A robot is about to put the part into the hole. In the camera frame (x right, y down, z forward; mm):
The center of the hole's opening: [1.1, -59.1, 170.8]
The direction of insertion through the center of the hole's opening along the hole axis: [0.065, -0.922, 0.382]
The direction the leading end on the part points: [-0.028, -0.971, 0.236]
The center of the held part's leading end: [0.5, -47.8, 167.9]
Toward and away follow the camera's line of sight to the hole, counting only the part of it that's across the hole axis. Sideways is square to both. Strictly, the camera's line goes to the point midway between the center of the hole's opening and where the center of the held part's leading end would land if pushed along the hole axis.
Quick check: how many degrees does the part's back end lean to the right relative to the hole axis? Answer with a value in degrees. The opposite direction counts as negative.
6

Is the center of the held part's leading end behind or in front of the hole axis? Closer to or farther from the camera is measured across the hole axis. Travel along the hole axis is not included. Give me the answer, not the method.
Behind

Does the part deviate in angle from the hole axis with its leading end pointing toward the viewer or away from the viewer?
Toward

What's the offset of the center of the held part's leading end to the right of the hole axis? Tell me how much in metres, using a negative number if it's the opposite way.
0.000
